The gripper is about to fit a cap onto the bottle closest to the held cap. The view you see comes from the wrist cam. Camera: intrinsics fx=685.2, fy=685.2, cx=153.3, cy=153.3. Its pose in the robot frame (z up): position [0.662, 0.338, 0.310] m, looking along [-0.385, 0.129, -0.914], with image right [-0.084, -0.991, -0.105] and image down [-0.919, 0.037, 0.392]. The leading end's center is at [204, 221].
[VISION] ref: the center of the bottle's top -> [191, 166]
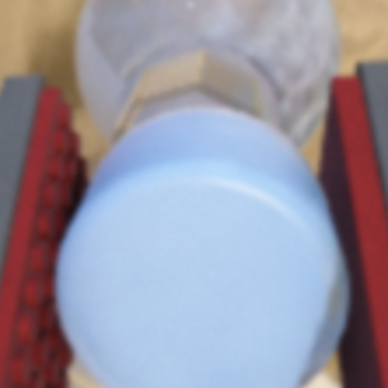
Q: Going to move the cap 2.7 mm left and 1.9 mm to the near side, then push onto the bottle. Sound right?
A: No. Tilt the cap's back end 6° to the far side, pivoting on its leading end. Then make that move, and slide it straight on.
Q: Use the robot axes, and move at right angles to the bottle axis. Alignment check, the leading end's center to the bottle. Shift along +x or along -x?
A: +x
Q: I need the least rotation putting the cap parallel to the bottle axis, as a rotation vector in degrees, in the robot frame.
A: [-1, -6, 0]
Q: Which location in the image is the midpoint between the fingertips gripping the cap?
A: [201, 149]
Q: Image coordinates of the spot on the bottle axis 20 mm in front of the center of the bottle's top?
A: [182, 231]
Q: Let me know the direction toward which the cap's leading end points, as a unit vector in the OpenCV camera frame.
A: [0.10, -0.29, 0.95]
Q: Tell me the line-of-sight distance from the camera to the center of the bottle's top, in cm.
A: 10.4 cm
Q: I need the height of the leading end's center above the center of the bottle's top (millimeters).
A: 13.3
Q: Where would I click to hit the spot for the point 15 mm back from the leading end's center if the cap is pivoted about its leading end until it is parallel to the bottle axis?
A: [199, 285]
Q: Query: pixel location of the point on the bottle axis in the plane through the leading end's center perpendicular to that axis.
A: [185, 207]
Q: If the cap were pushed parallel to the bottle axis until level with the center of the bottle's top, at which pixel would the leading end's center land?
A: [207, 179]
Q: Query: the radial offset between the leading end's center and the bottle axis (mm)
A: 3.3
